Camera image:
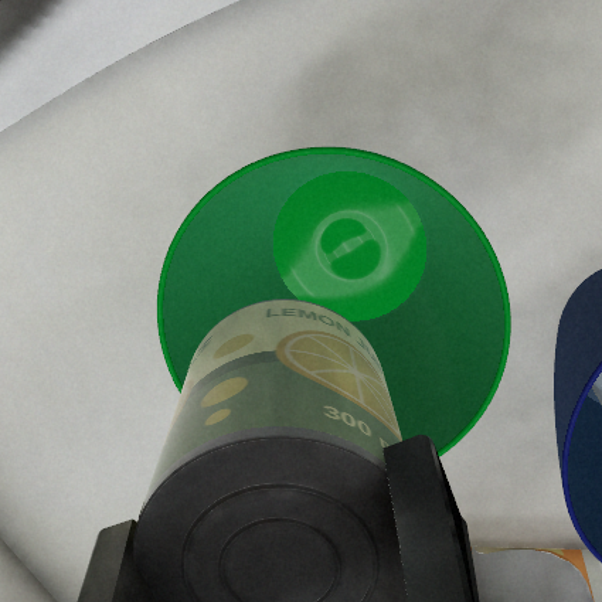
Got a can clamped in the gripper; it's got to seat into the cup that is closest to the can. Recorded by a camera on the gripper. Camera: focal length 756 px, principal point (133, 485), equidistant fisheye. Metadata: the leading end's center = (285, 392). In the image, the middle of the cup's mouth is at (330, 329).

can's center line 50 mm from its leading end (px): (282, 523)
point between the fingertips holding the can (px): (281, 530)
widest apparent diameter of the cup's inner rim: 345 px
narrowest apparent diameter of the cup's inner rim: 322 px
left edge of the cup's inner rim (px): (164, 283)
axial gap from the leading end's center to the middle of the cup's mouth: 7.5 mm
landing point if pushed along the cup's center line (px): (290, 379)
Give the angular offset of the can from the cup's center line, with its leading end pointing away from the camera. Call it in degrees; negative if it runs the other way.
2
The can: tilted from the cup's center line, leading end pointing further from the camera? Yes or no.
yes
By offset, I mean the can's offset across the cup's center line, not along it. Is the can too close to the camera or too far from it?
Too far
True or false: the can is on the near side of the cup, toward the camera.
False
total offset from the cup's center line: 15.0 mm
